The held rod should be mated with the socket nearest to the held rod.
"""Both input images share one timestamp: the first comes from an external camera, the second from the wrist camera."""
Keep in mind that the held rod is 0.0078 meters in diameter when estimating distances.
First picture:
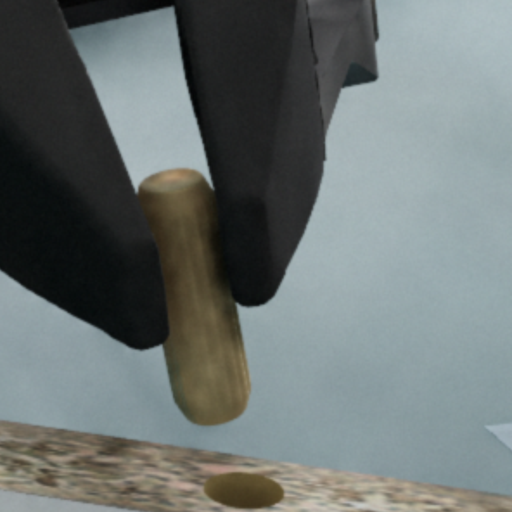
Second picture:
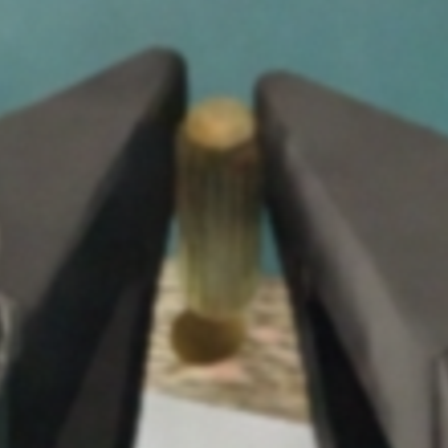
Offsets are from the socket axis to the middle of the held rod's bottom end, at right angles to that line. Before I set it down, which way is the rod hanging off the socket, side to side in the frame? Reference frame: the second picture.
Right
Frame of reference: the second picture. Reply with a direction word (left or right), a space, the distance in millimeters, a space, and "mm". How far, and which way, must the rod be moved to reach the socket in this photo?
left 2 mm
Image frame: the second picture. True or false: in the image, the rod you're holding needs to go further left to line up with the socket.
True
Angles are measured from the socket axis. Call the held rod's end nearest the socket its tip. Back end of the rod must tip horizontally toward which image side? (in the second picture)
Left
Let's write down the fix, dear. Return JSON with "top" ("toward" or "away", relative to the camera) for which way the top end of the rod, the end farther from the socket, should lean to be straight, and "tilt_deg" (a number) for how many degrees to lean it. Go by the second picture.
{"top": "away", "tilt_deg": 6}
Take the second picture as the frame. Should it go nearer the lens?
No
